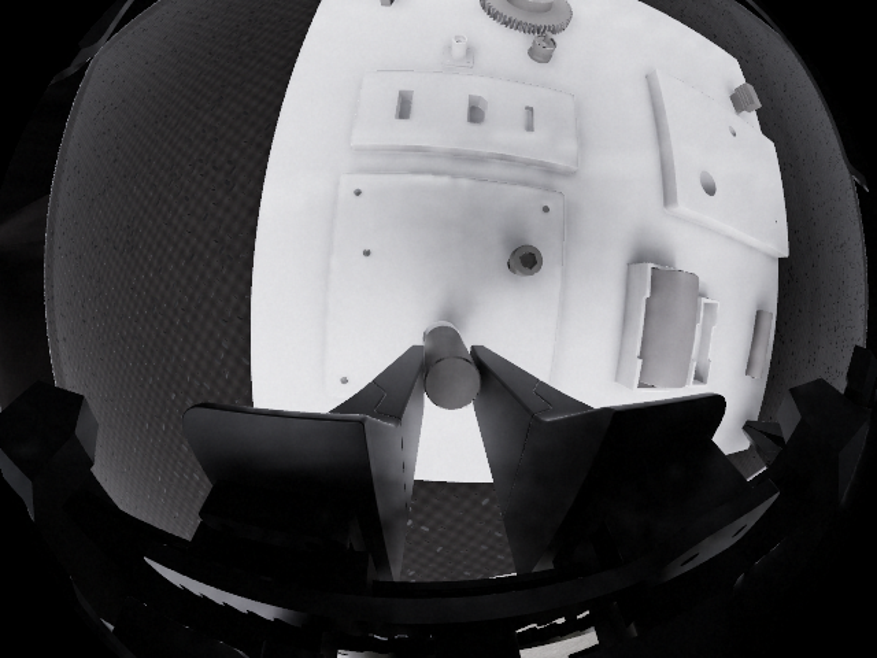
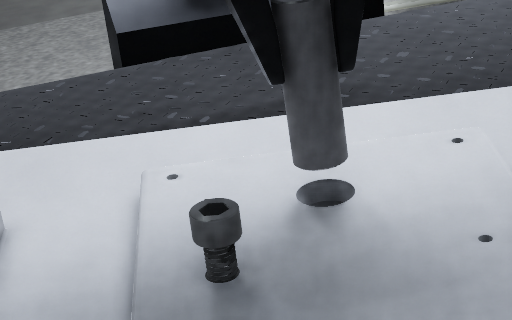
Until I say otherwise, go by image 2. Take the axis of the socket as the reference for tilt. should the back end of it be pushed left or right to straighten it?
right

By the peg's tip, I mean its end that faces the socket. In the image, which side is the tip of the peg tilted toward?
Right

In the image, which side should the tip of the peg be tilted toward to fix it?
Left

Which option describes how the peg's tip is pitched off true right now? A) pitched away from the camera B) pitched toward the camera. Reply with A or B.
B
